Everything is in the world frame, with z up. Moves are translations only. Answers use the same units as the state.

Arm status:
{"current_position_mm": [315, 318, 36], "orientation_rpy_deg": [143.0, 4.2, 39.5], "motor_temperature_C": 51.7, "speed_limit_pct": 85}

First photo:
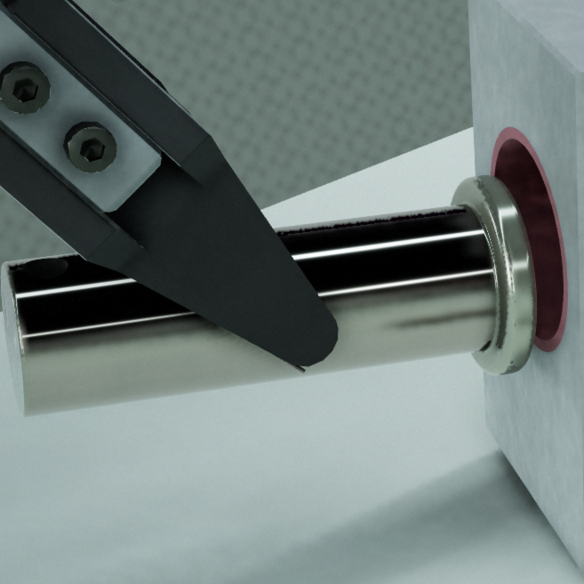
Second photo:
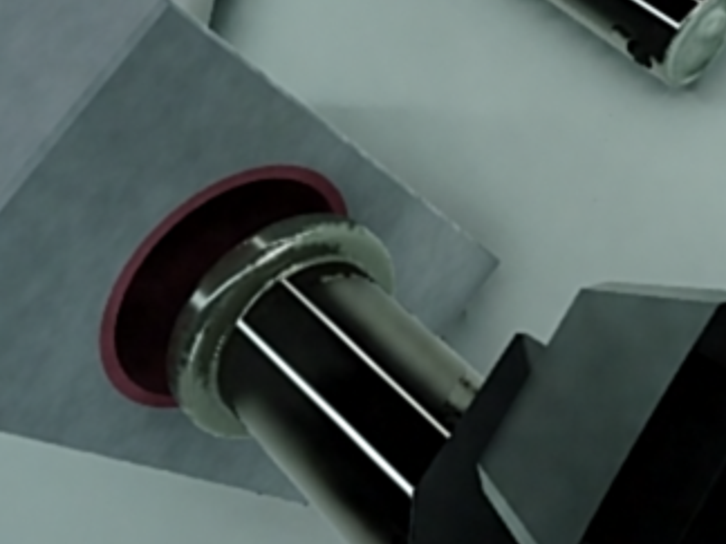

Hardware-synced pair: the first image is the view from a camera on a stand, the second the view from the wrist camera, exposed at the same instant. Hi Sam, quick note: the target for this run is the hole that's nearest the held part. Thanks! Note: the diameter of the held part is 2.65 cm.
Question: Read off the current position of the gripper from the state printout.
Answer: [315, 318, 36]

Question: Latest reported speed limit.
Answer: 85%
